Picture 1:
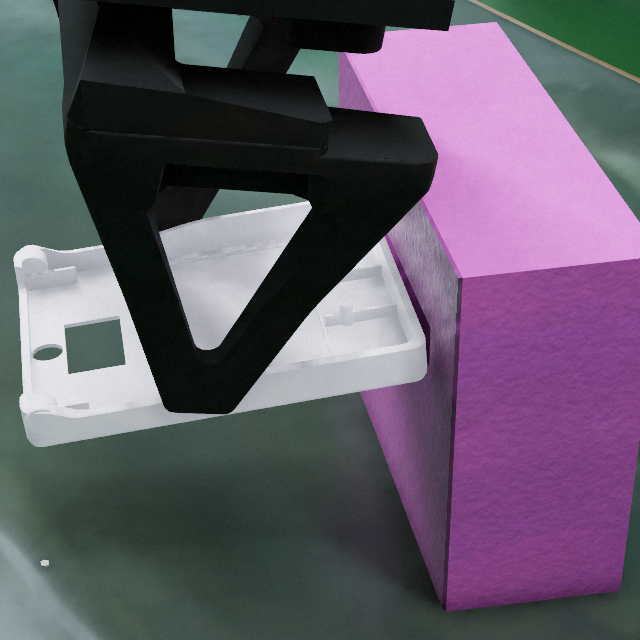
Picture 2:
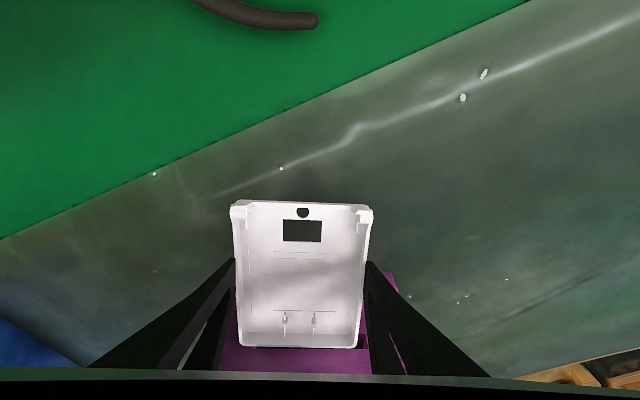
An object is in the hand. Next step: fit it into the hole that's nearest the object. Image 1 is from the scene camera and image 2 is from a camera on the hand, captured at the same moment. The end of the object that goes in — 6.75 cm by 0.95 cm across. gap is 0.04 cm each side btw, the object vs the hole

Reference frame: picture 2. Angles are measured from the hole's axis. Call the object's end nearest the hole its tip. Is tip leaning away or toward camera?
toward

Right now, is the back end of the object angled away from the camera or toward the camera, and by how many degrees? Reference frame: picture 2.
Away from the camera, 5 degrees

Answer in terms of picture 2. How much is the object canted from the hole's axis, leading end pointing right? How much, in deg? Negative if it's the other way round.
-1

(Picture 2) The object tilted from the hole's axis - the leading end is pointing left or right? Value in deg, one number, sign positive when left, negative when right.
1

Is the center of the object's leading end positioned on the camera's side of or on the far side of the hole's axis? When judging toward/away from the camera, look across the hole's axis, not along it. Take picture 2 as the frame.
Camera's side

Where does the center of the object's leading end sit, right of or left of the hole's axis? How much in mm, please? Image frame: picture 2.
6.9 mm left

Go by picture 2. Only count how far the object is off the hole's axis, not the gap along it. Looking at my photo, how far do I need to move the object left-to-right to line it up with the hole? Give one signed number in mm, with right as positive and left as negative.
+6.9 mm
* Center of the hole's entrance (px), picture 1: (393, 266)
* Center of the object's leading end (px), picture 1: (396, 279)
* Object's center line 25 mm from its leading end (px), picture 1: (290, 297)
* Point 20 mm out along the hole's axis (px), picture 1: (310, 275)
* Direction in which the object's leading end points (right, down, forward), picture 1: [0.98, -0.17, 0.10]
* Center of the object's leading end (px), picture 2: (298, 340)
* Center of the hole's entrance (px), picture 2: (310, 340)
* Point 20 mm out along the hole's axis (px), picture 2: (310, 316)
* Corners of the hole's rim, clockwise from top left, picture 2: (254, 332), (365, 333), (368, 348), (251, 348)
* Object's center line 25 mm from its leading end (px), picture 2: (299, 307)
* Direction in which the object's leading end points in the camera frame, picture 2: [-0.05, 0.94, 0.35]
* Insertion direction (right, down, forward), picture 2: [-0.03, 0.91, 0.42]
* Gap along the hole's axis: 0.9 mm
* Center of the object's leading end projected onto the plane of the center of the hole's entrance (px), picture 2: (298, 342)
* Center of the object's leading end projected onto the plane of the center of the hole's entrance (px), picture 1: (400, 278)

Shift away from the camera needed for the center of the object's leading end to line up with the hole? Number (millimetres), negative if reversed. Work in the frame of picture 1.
6.2

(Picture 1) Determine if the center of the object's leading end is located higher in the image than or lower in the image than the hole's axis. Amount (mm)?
3.0 mm lower

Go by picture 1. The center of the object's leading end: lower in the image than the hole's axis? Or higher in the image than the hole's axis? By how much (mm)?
3.0 mm lower
